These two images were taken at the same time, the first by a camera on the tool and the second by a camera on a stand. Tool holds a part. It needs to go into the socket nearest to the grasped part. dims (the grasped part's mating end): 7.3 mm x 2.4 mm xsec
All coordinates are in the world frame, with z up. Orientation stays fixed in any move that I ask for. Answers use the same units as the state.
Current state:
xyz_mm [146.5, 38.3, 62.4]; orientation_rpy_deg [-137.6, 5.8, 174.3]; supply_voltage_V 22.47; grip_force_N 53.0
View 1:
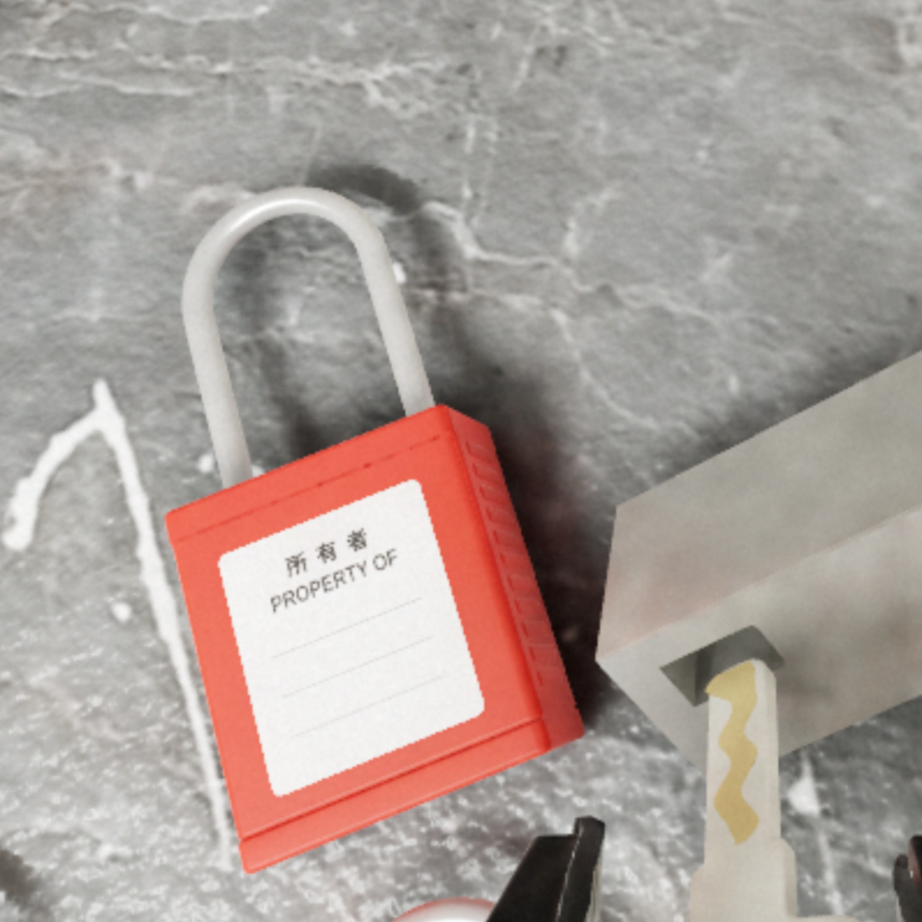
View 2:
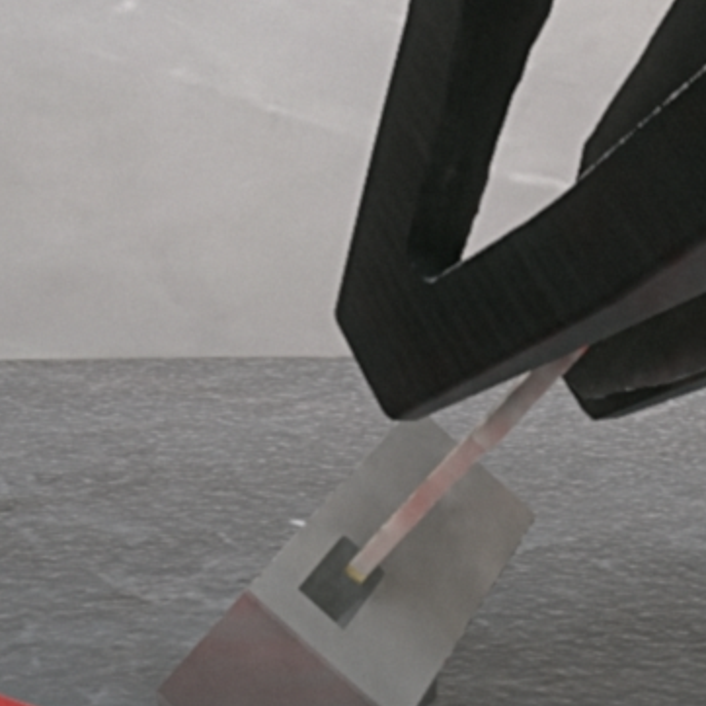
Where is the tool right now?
[146.5, 38.3, 62.4]
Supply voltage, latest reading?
22.47 V
